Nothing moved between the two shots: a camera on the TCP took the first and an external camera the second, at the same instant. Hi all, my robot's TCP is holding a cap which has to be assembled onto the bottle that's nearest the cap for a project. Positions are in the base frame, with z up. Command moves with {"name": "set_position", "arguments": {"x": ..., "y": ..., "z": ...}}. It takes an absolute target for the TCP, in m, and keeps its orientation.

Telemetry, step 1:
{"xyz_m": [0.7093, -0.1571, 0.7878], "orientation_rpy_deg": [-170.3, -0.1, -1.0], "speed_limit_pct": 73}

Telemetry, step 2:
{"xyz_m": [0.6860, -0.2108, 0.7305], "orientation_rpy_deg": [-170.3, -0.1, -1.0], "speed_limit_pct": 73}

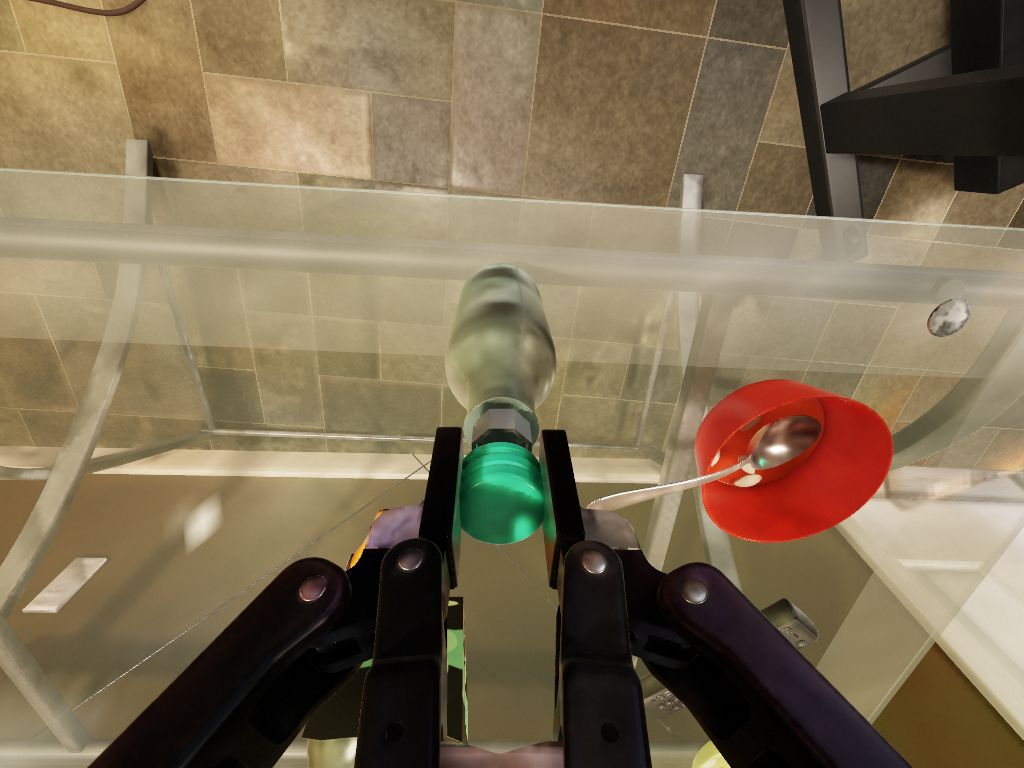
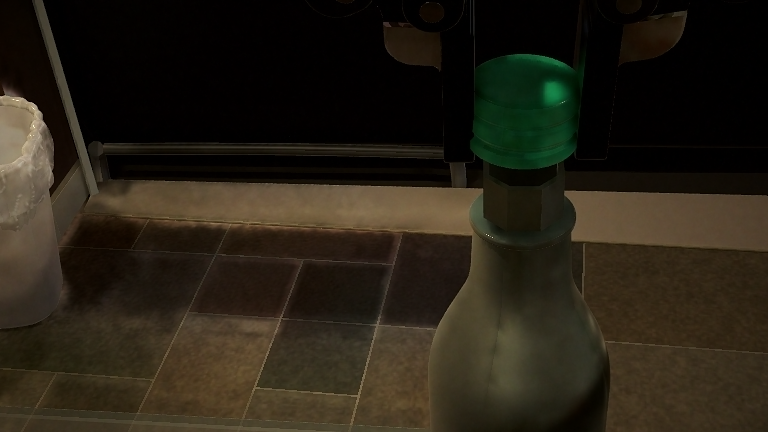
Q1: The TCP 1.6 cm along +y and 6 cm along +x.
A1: {"name": "set_position", "arguments": {"x": 0.7460, "y": -0.1948, "z": 0.7305}}

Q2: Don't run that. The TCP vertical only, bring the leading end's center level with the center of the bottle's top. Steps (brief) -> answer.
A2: Now at [0.6860, -0.2108, 0.7305]
Move by [0.0000, 0.0000, -0.0088]
x: 0.6860 + 0.0000 = 0.6860
y: -0.2108 + 0.0000 = -0.2108
z: 0.7305 - 0.0088 = 0.7217
=> {"name": "set_position", "arguments": {"x": 0.6860, "y": -0.2108, "z": 0.7217}}

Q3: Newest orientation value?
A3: [-170.3, -0.1, -1.0]
